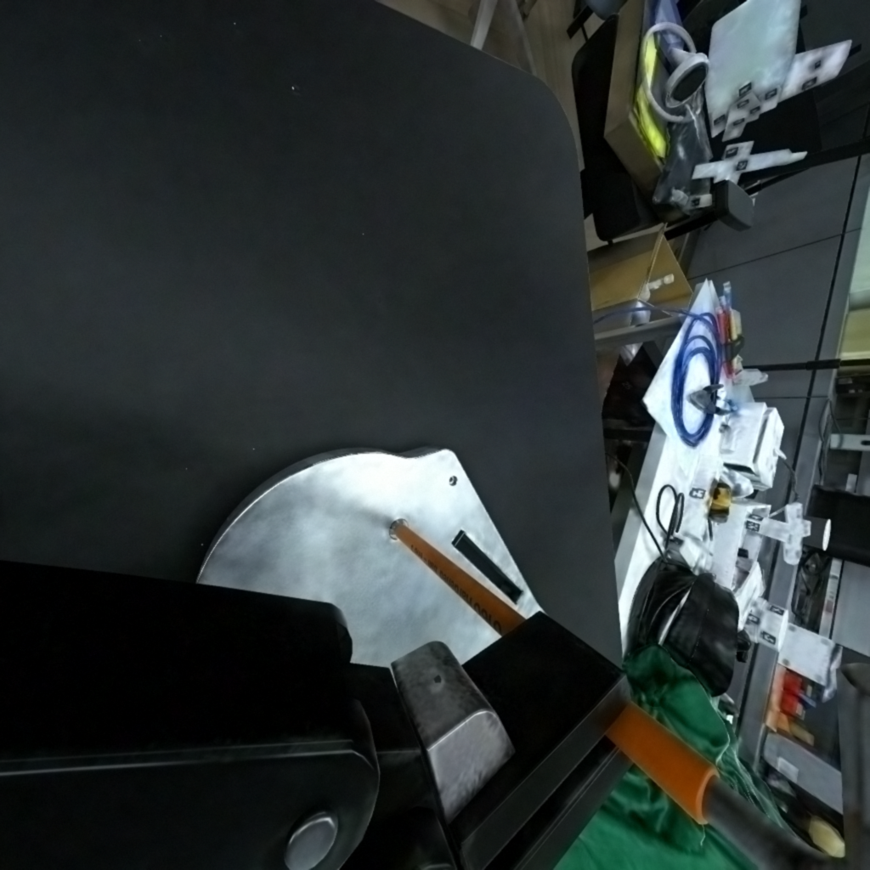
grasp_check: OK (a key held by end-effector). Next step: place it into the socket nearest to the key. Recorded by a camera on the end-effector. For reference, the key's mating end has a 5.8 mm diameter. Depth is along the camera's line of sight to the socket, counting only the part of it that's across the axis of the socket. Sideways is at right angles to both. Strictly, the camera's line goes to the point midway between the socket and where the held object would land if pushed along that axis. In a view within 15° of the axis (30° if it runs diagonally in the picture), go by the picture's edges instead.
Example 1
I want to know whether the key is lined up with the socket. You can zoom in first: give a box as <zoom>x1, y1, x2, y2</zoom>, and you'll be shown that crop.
<zoom>350, 470, 450, 570</zoom>
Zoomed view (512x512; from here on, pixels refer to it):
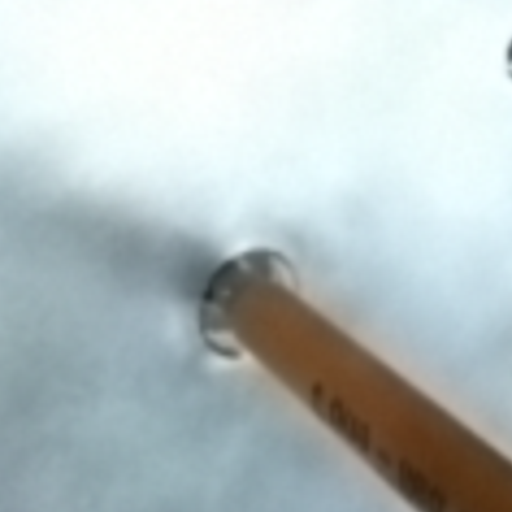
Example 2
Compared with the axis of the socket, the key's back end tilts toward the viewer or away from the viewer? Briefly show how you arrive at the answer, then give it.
If it were straight, the key would be seen about 33° from end-on
It's seen about 26° from end-on
Its back end leans 33 - 26 = 7° toward the viewer, so its leading end points away from the viewer
So: toward
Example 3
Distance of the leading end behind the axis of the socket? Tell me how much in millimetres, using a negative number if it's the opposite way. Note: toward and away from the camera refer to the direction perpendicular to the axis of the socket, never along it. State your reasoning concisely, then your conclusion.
Leading end at (228, 285), socket at (250, 303)
Gap along the axis ≈ 0.6 mm
Pushed straight in, it lands at (226, 283)
Its miss has a component of 30.8 px toward the viewer
Scale that way ≈ 7.2 px/mm
Offset = 30.8 / 7.2 = 4.3 mm
So: -4.3
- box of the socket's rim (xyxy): [203, 253, 295, 353]
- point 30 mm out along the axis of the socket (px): (377, 412)
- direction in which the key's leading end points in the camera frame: [-0.46, 0.00, 0.89]
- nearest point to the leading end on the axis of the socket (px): (252, 305)
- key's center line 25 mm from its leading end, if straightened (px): (330, 372)
